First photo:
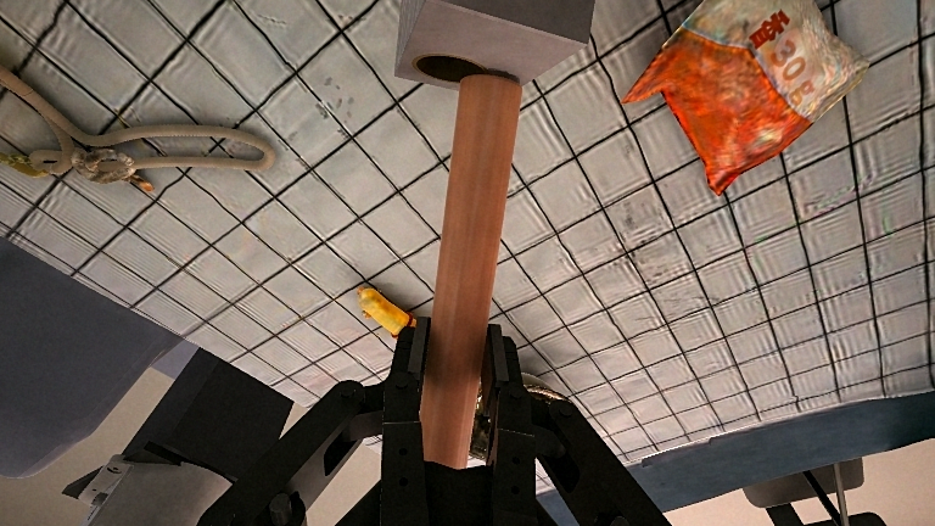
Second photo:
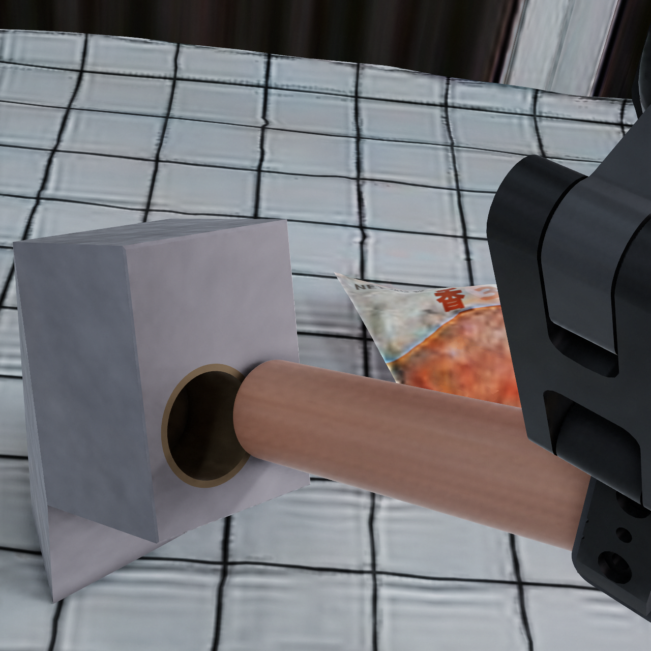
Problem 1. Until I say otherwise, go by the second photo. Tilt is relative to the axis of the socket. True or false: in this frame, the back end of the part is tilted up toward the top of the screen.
False

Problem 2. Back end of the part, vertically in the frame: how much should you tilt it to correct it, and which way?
2°, up

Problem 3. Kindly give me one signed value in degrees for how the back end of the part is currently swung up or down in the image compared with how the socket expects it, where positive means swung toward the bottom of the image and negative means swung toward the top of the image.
+2°

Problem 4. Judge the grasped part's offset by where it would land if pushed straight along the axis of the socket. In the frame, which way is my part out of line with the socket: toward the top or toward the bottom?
top

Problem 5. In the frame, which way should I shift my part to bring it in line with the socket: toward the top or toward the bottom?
bottom

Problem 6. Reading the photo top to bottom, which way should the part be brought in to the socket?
Toward the bottom

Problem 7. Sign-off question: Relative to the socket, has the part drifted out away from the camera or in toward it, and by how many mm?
Out away from the camera, 16.2 mm
